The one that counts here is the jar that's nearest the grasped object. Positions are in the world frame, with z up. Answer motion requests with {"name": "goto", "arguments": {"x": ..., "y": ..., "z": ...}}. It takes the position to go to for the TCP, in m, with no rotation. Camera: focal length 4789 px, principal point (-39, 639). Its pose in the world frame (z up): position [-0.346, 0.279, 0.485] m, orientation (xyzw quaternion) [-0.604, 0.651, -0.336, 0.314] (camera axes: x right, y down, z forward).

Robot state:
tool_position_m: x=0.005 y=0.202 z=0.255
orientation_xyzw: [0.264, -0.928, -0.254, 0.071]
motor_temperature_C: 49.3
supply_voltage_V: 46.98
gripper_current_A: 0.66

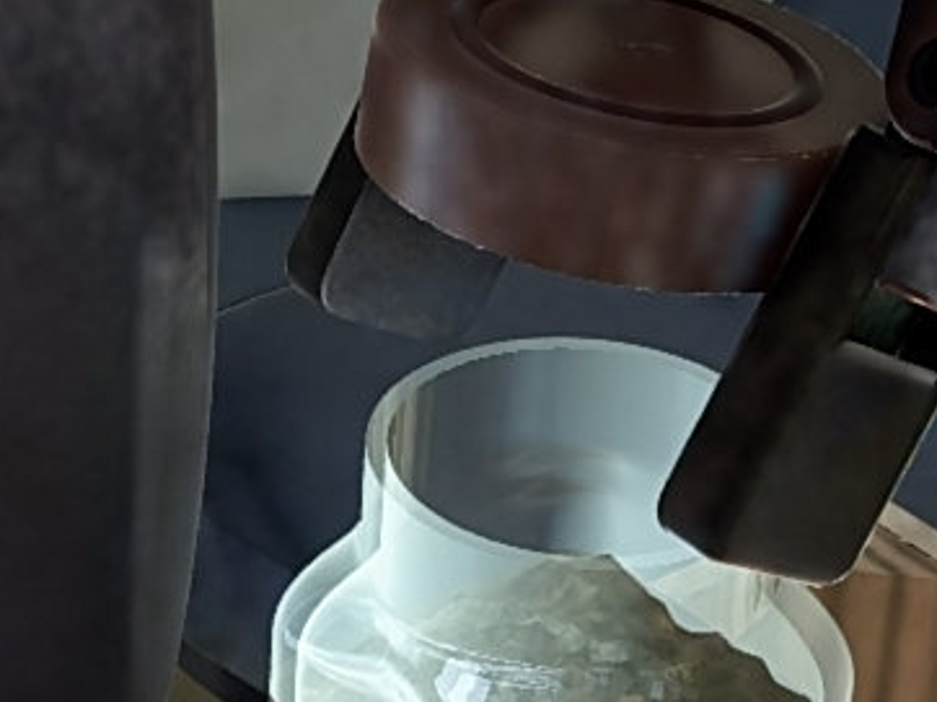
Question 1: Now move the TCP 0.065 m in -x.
{"name": "goto", "arguments": {"x": -0.060, "y": 0.202, "z": 0.255}}

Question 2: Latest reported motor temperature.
49.3 C

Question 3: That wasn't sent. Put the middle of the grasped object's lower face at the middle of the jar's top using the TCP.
{"name": "goto", "arguments": {"x": 0.011, "y": 0.201, "z": 0.224}}
